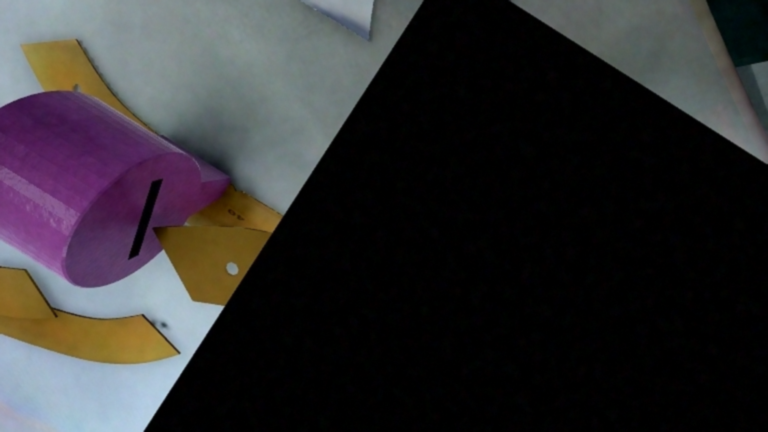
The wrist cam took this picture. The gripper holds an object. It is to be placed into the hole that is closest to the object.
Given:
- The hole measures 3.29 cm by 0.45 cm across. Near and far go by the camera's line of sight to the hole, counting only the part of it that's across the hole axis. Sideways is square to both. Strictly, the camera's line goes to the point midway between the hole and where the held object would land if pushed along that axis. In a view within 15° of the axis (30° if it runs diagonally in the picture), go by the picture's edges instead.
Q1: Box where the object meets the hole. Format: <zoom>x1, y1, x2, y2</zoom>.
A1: <zoom>90, 150, 270, 330</zoom>
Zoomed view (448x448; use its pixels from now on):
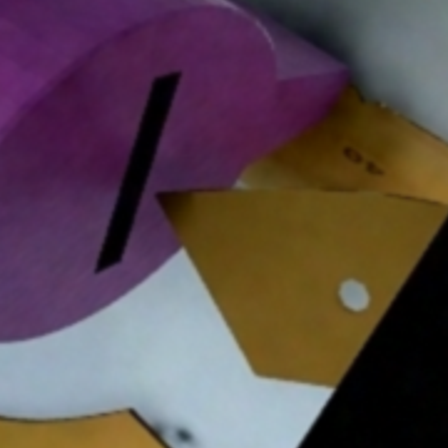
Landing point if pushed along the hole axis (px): (147, 186)
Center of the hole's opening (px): (136, 176)
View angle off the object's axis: 64°
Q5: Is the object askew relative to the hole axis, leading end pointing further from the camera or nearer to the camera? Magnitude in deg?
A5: Nearer, 1°
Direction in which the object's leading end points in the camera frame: [-0.84, -0.54, -0.01]
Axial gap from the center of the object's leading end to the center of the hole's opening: 0.2 cm
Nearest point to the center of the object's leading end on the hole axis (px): (146, 182)
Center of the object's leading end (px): (157, 192)
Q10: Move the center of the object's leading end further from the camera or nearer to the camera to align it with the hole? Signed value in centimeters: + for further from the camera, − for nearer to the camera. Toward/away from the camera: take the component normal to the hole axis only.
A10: -0.4
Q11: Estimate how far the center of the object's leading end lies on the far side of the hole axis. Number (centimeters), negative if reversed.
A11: +0.4
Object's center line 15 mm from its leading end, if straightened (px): (250, 250)
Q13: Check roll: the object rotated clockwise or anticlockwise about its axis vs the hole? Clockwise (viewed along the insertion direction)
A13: Clockwise
